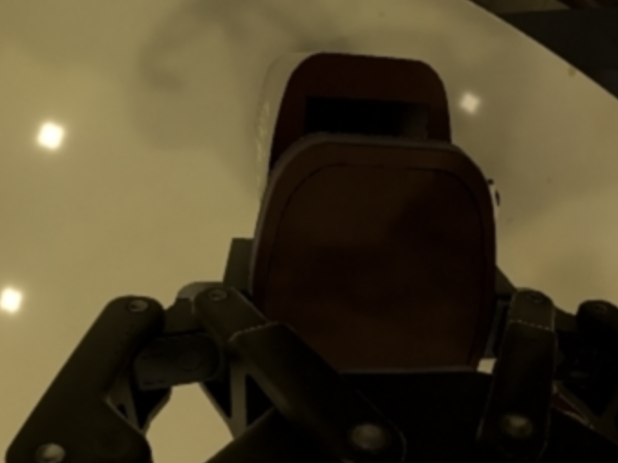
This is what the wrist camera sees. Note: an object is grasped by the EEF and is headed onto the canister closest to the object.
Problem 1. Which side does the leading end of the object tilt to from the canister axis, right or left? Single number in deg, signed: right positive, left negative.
5
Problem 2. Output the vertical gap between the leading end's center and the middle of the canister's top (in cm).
3.50 cm
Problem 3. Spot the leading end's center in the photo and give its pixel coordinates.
(368, 306)
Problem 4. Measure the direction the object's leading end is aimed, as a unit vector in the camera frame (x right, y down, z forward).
[0.01, -0.25, 0.97]
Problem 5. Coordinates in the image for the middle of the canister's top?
(362, 192)
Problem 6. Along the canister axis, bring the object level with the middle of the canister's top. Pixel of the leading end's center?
(343, 259)
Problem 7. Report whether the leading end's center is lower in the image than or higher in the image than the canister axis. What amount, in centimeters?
lower, 2.44 cm
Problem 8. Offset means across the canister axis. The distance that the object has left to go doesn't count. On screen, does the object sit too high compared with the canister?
No
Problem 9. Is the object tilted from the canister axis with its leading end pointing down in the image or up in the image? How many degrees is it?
down, 6°
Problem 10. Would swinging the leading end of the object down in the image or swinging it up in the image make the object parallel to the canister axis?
up
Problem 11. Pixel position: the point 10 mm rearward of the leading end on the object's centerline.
(374, 319)
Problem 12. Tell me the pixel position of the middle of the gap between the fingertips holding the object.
(354, 258)
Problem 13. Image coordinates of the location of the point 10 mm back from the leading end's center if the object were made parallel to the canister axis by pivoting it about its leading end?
(377, 323)
